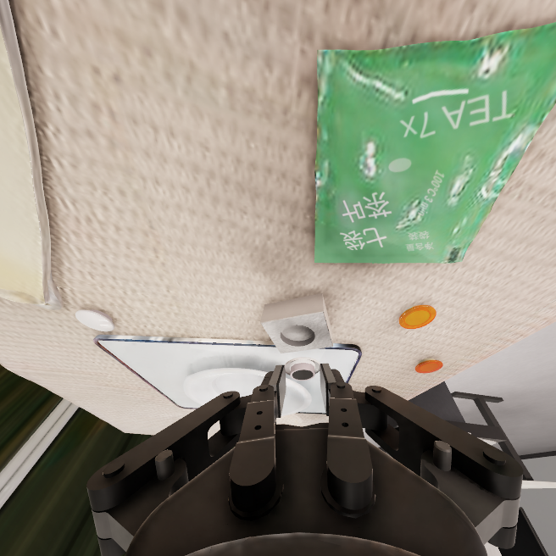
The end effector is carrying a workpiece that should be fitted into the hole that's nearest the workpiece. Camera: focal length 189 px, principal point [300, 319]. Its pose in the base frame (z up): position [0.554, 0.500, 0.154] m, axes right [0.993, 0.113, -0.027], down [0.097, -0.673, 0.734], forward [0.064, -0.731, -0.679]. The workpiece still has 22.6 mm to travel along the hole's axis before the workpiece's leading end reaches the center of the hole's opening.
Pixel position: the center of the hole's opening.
[297, 336]
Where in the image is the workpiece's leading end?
[302, 362]
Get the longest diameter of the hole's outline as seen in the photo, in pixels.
35 px
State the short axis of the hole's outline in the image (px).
21 px
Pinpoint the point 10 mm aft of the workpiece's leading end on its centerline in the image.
[302, 374]
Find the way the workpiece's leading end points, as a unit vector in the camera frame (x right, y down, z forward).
[-0.04, -0.73, 0.68]
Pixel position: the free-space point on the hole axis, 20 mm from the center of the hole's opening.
[296, 356]
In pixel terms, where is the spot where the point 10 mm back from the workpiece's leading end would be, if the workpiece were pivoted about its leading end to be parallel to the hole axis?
[301, 374]
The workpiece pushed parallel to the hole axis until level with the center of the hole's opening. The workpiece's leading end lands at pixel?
[302, 340]
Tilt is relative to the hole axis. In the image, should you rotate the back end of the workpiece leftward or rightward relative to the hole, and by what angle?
Leftward, 4°
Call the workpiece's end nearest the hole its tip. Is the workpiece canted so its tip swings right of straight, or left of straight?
Left
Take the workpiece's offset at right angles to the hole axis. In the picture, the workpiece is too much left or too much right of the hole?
Too much right
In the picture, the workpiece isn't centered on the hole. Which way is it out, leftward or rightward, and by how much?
Rightward, 5 mm
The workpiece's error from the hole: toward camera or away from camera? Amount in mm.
Away from camera, 5 mm.
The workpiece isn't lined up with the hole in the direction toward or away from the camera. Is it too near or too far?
Too far
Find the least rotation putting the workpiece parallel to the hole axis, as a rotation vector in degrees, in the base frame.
[1, -4, 0]
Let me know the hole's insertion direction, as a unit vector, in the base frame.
[0.00, 0.00, -1.00]
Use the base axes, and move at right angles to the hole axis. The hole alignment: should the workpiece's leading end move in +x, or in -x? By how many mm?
-x, 5 mm
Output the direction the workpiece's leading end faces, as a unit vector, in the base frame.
[-0.06, -0.01, -1.00]
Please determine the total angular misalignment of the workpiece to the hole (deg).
4 degrees
